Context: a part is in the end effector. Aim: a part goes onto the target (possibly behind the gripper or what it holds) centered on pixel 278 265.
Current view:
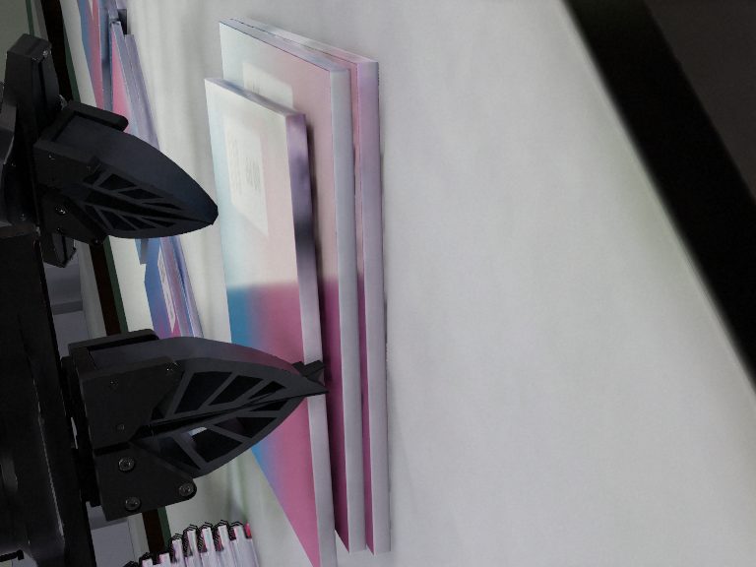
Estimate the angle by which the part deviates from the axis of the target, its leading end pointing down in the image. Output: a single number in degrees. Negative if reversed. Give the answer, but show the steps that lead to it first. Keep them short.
Leading end at (273, 306)
10 mm back along its center line: (252, 310)
If it were straight, that would be at (252, 310)
The difference has a component of 0.1 px up in the image
At about 2.19 px/mm, that's 0.1 / 2.19 = 0.0 mm
Its back end leans asin(0.0 / 10) = 0° that way
Answer: 0
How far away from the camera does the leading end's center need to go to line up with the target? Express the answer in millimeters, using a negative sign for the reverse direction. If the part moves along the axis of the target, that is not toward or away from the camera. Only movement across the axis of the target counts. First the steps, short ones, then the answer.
Leading end at (273, 306), target at (278, 265)
Gap along the axis ≈ 1.7 mm
Pushed straight on, it lands at (277, 305)
Its miss has a component of 8.0 px away from the camera
Scale that way ≈ 0.52 px/mm
Offset = 8.0 / 0.52 = 15.4 mm
Answer: -15.4
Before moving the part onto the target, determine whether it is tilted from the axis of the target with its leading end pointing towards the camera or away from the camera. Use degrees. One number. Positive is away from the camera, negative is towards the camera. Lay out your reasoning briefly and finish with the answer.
If it were straight, the part would be seen about 77° from end-on
It's seen about 78° from end-on
Its back end leans 78 - 77 = 1° away from the camera, so its leading end points towards the camera
Answer: -1
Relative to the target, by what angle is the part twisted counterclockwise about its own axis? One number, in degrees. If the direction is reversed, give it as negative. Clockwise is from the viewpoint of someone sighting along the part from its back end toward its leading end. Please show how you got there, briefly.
Across its leading end, its midline runs from (254, 92) to (289, 492)
Matched to the target, that would run from (258, 94) to (286, 485)
So it's rolled about 4° counterclockwise
Answer: 4
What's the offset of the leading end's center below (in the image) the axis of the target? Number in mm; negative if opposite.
18.1
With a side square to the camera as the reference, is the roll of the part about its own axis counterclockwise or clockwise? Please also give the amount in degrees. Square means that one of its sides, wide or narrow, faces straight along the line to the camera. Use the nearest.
clockwise, 20 deg
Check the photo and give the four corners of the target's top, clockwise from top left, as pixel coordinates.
(218, 20), (329, 69), (349, 555), (248, 380)
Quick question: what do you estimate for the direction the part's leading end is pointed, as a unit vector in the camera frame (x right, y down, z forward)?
[0.93, -0.15, 0.32]
